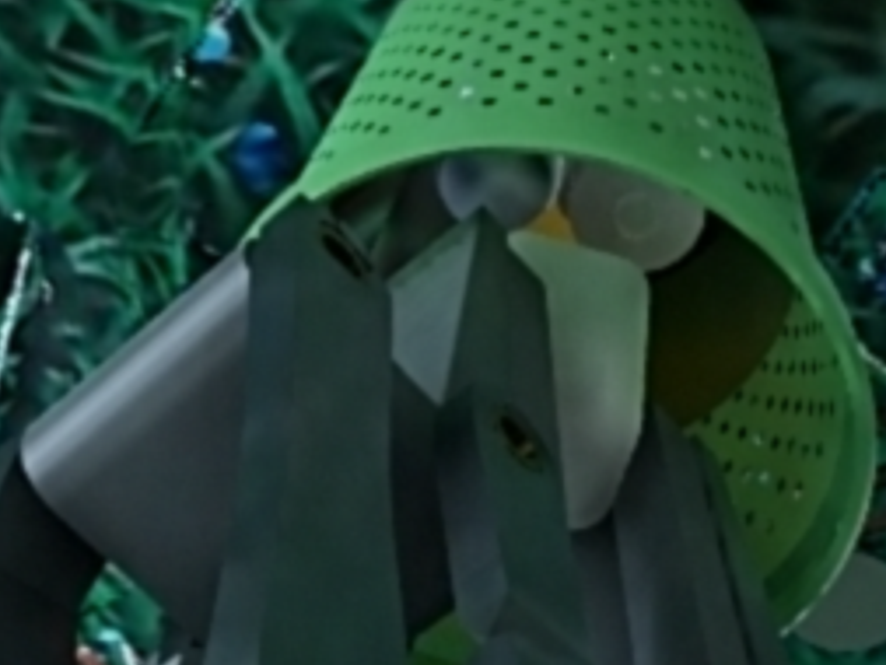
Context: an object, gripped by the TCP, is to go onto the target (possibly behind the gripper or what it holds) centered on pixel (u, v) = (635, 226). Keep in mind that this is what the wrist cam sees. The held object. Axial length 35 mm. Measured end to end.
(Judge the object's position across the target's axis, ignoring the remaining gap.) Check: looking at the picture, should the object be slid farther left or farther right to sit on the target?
Farther right
